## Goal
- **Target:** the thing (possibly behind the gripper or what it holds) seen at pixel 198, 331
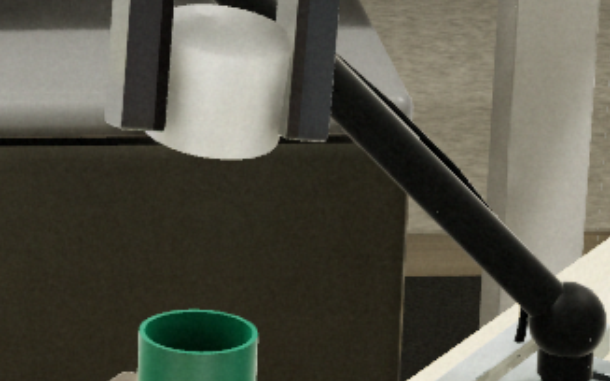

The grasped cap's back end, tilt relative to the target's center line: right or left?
Right
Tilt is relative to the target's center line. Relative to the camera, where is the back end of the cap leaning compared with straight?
Toward the camera
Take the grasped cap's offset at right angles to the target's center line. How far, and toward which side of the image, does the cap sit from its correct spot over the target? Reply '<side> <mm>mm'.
right 0.9mm
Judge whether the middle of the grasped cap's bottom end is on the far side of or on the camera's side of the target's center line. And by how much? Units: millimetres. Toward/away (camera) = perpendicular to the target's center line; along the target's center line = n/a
Far side, 3.0 mm
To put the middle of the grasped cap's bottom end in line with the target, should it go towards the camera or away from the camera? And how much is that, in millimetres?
Towards, 3.0 mm
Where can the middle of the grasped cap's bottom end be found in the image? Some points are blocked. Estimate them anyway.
(209,130)
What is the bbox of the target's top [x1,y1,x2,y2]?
[138, 309, 258, 353]
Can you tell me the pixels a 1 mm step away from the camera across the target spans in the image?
2.2
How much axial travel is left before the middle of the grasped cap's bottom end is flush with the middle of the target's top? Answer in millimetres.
34.8 mm
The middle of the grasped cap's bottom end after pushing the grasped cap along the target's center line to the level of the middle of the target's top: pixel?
(203,324)
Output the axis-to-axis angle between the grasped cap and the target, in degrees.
8°
